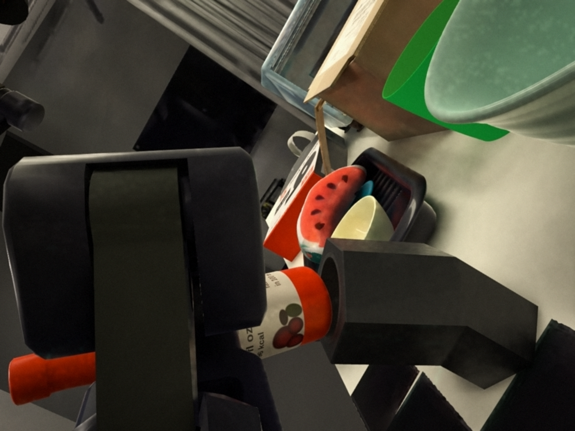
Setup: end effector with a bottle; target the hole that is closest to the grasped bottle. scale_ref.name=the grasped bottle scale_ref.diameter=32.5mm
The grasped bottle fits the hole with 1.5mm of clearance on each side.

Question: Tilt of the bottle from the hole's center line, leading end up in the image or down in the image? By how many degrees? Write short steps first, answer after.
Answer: Leading end at (314, 300)
50 mm back along its center line: (203, 330)
If it were straight, that would be at (198, 296)
The difference has a component of 32.9 px down in the image
At about 2.57 px/mm, that's 32.9 / 2.57 = 12.8 mm
Its rear end leans asin(12.8 / 50) = 15° that way, so its leading end points up in the image
=> 15° up
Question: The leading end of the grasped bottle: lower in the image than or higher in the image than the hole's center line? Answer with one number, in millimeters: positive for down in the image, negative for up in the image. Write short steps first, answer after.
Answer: Leading end at (314, 300), hole at (328, 296)
Gap along the axis ≈ 6.2 mm
Pushed straight in, it lands at (328, 300)
Its miss has a component of 4.1 px down in the image
Scale that way ≈ 2.3 px/mm
Offset = 4.1 / 2.3 = 1.8 mm
=> 1.8
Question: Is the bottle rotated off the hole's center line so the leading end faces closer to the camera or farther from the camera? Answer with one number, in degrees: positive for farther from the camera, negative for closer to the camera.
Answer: 18
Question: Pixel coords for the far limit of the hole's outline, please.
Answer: (319, 296)
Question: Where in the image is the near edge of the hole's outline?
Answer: (339, 296)
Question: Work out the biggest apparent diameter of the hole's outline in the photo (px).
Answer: 82
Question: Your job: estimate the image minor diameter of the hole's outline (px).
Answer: 20
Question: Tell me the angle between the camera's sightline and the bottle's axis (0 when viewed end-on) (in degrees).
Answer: 61
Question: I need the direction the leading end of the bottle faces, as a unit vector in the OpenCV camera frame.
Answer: [0.88, -0.13, 0.46]
